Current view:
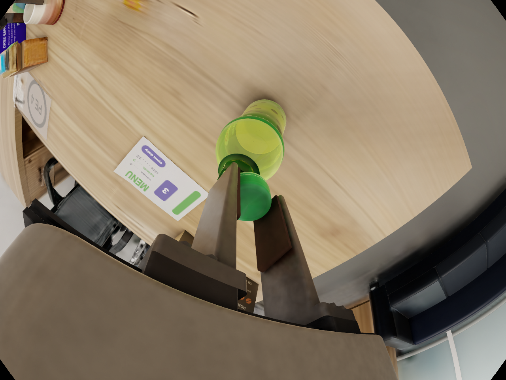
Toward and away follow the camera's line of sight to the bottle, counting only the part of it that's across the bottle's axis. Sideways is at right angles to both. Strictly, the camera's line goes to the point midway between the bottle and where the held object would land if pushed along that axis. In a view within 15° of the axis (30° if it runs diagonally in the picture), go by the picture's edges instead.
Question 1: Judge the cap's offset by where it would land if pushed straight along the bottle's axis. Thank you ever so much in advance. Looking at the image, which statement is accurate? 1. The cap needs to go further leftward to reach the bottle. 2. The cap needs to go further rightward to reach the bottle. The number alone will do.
1
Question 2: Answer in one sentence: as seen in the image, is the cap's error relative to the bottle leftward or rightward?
Its error is rightward.
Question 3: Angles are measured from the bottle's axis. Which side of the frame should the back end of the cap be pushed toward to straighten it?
Left
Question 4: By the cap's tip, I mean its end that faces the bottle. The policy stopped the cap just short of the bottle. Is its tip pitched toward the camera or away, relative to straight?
Its tip is pitched away from the camera.
